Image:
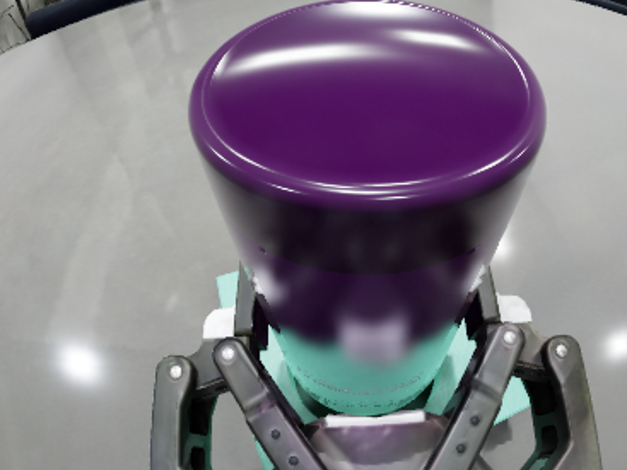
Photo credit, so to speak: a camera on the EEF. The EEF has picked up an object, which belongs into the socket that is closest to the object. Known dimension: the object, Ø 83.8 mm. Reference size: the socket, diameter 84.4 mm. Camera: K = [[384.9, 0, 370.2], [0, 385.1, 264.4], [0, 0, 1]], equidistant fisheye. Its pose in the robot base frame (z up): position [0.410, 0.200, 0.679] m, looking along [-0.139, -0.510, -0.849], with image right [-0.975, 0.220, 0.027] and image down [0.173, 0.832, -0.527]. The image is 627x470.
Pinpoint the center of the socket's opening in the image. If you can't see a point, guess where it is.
x=365, y=354

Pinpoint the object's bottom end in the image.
x=364, y=337

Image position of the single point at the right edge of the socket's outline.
x=443, y=356

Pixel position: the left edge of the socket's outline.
x=286, y=350

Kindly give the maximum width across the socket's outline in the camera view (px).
157 px

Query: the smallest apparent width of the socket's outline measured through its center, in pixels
147 px

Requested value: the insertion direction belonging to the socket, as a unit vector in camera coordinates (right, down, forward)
[-0.03, 0.53, 0.85]

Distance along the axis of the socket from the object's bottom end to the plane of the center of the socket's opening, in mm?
Can't tell exactly from this far: roughly 0 to 9 mm. A closer look would help.

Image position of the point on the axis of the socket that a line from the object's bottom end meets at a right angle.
x=365, y=351

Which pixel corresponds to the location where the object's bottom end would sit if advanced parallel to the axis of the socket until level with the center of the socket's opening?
x=364, y=340

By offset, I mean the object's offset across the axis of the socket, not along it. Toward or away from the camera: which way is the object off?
Away from the camera

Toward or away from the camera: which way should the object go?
Toward the camera

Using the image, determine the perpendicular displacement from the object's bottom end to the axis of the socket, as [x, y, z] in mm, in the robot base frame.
[1.2, 7.9, 0.0]

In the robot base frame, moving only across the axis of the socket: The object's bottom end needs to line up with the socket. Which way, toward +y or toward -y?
+y

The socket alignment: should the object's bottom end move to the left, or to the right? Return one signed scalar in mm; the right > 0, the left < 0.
+0.8

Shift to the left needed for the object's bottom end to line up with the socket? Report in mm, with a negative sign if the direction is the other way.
-0.8

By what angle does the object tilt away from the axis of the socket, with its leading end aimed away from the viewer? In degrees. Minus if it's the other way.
+3

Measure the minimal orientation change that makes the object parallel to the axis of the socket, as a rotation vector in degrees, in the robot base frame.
[3, -1, 0]
